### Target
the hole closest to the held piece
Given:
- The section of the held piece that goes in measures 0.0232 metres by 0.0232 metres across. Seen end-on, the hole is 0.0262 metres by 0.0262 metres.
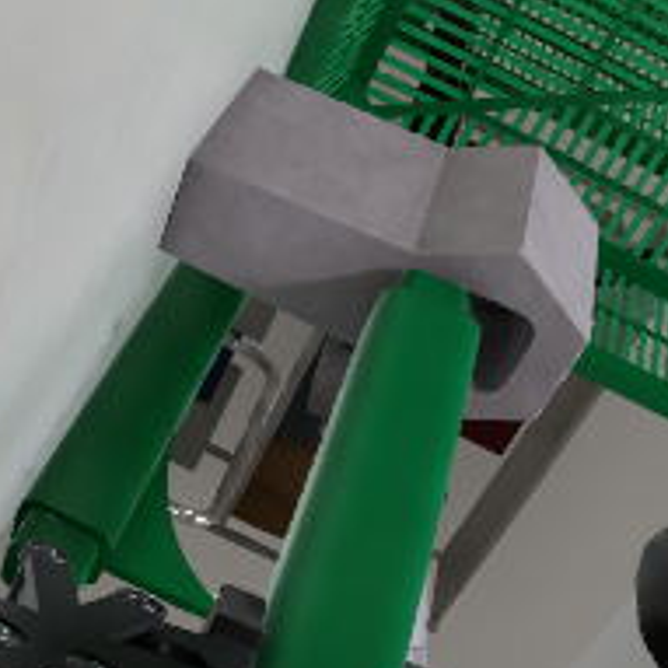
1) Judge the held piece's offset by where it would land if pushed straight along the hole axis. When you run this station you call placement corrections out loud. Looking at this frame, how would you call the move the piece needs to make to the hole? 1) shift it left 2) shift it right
2
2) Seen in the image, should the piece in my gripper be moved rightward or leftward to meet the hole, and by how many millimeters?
Rightward, 11 mm
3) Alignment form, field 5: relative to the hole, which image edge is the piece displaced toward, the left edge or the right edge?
Left edge
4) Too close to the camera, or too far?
Too close.
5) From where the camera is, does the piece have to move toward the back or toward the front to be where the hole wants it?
back
